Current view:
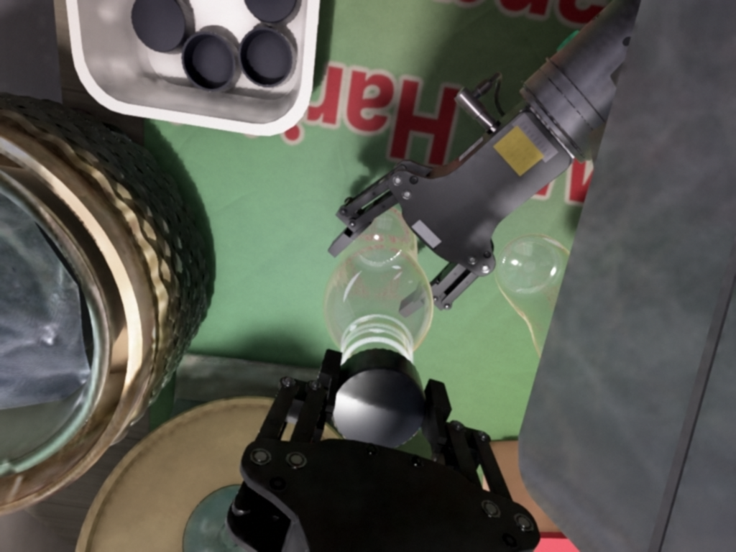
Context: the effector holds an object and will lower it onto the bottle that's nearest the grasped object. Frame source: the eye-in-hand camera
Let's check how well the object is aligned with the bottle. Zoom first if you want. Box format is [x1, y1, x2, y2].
[320, 300, 470, 450]
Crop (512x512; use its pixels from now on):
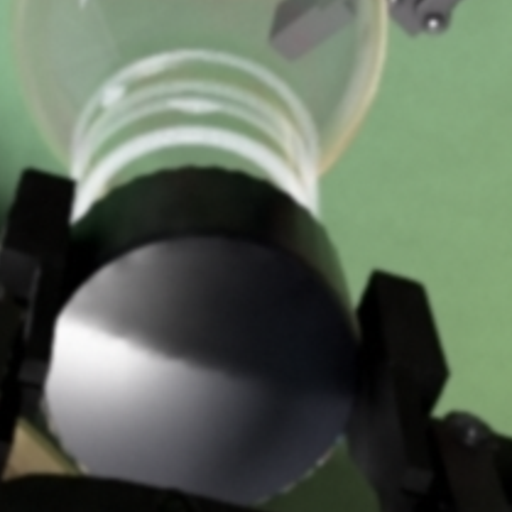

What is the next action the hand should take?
Swing the object's rear end 2° left and 6° to the far side, pivoting on its leading end. Move the object 0.0061 m to the near side. Then push it straight on.

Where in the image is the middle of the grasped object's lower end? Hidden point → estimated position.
(196, 303)

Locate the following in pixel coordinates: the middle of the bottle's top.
(192, 239)

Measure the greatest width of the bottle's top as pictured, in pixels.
247 px

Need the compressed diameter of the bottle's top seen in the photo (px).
208 px

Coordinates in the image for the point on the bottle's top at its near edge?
(194, 130)

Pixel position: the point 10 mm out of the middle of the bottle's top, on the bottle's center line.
(191, 283)

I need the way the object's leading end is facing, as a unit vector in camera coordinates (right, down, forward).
[-0.01, -0.27, 0.96]

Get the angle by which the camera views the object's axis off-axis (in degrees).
30°

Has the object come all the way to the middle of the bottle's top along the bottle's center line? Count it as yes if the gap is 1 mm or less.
no

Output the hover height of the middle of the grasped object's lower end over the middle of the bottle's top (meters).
0.0059 m

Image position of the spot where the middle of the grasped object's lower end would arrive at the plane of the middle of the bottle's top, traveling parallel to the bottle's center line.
(196, 277)
